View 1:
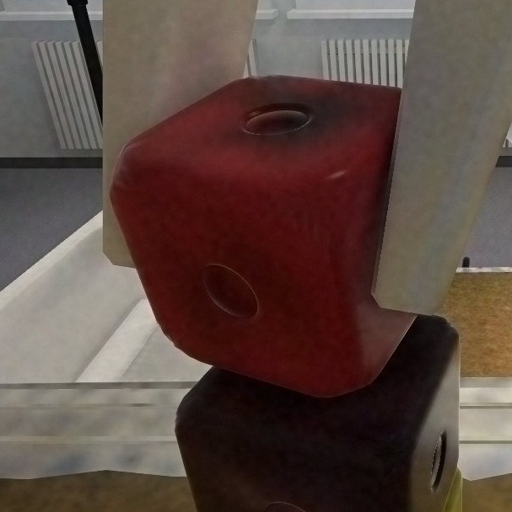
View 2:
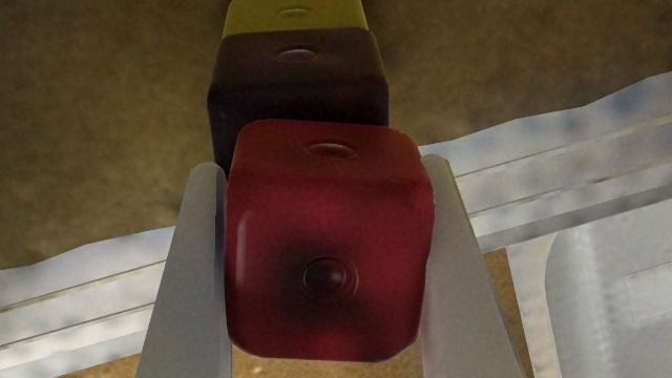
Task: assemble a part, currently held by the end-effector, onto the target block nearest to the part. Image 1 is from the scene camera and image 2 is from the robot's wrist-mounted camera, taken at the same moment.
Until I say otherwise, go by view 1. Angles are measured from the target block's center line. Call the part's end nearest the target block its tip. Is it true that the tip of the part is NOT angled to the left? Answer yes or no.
yes
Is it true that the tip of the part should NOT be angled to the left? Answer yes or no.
no
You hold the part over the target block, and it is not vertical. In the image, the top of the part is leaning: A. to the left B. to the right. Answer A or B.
A
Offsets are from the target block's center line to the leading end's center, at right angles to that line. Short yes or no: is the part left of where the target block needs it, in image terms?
Yes
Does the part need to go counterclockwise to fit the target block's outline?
Yes
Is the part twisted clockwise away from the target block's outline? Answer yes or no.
Yes
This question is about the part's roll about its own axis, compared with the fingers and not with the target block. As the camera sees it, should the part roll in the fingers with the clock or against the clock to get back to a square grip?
against the clock
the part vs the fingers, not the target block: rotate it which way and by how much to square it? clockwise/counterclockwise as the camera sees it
counterclockwise, 6.2°
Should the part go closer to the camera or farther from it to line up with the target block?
Closer
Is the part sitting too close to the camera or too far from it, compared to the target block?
Too far
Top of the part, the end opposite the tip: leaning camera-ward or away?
Camera-ward
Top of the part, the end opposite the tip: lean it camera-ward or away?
Away
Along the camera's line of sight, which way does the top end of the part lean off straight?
Toward the camera
